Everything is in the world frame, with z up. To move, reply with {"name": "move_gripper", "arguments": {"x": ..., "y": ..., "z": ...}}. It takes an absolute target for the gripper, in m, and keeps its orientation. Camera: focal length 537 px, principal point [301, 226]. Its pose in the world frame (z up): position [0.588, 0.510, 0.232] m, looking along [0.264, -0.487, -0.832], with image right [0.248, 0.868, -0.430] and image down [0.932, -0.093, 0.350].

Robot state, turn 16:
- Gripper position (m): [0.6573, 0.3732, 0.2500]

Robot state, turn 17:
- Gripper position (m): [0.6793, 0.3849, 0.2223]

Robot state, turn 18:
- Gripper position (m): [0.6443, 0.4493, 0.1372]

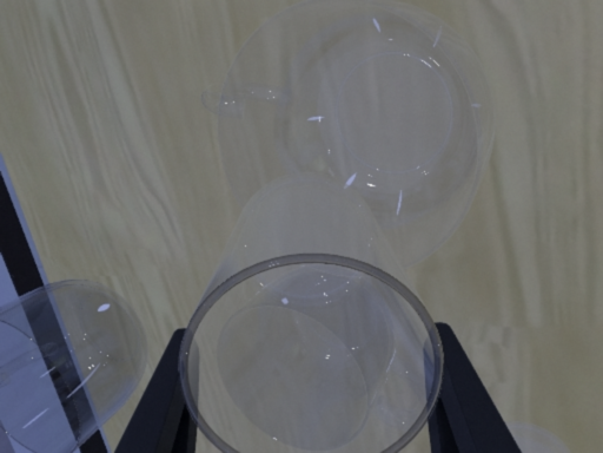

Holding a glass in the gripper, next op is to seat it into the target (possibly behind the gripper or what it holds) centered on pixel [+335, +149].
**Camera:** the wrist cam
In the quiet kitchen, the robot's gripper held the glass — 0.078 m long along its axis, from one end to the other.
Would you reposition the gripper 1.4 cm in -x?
{"name": "move_gripper", "arguments": {"x": 0.6303, "y": 0.4493, "z": 0.1372}}
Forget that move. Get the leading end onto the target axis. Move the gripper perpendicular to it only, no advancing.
{"name": "move_gripper", "arguments": {"x": 0.6197, "y": 0.4576, "z": 0.1372}}
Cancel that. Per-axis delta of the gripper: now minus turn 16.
[-0.0130, 0.0761, -0.1128]
